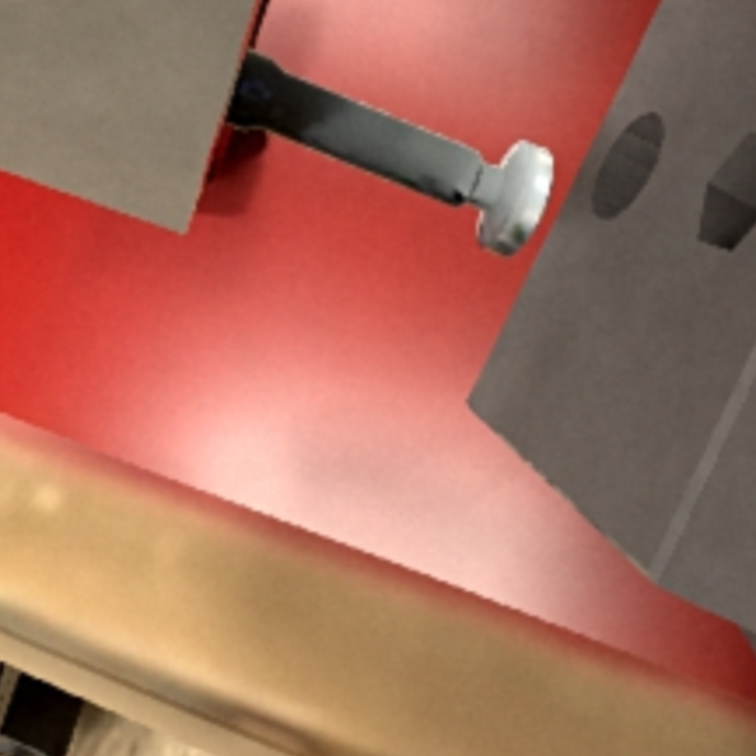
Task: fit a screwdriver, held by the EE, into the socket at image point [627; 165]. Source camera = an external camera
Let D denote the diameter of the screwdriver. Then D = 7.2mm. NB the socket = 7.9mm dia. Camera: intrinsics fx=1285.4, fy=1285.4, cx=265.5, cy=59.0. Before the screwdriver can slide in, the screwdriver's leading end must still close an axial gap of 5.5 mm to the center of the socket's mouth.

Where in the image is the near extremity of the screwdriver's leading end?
(547, 216)
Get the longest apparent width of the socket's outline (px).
121
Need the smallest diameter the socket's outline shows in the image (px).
48
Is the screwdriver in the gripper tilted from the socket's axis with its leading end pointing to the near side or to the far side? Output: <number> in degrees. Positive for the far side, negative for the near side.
-3
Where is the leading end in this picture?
(531, 205)
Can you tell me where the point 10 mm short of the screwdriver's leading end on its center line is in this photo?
(384, 145)
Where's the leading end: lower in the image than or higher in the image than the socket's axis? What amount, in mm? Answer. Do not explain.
5 mm lower
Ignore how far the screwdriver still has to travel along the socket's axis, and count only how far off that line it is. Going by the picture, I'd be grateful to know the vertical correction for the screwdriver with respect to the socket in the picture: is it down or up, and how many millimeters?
Up, 5 mm
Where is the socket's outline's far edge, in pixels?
(605, 156)
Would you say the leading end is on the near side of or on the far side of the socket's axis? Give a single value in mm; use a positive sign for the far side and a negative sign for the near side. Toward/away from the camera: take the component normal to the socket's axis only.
-3
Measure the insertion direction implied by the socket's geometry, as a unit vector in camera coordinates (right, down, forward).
[0.88, 0.45, 0.12]
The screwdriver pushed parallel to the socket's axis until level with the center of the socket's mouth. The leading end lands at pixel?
(606, 244)
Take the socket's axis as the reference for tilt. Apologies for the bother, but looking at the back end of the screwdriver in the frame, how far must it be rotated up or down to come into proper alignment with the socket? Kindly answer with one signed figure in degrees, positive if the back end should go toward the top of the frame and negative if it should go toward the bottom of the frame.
+5°
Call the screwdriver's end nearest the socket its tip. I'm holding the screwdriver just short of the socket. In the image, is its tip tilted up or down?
Up
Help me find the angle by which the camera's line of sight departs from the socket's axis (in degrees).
67
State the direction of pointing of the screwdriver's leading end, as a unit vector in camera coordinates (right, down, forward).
[0.92, 0.38, 0.07]
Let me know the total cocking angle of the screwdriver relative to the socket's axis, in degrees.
6
